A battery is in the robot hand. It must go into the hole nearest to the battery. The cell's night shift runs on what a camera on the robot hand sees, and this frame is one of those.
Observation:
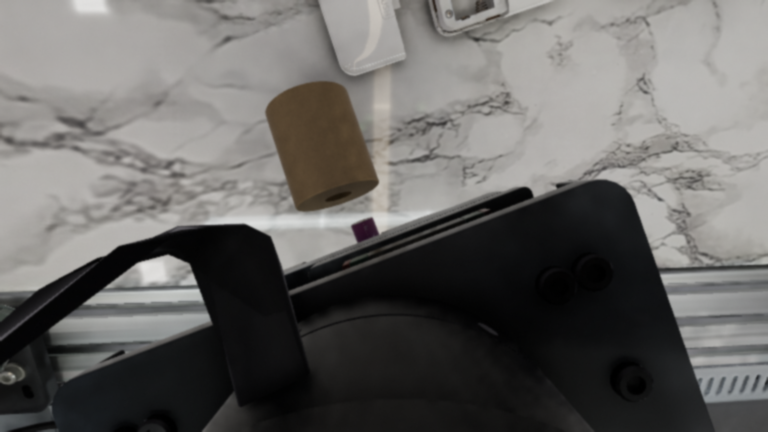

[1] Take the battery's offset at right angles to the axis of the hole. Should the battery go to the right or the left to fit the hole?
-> It should go to the left.
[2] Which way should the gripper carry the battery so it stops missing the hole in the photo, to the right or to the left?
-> It should carry it to the left.
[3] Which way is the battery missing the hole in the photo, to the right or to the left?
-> It's missing it to the right.
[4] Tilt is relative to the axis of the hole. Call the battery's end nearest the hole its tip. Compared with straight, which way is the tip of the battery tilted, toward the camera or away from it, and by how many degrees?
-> Toward the camera, 11°
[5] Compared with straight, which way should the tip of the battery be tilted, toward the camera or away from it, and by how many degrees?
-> Away from the camera, 11°
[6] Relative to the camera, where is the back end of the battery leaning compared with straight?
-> Away from the camera
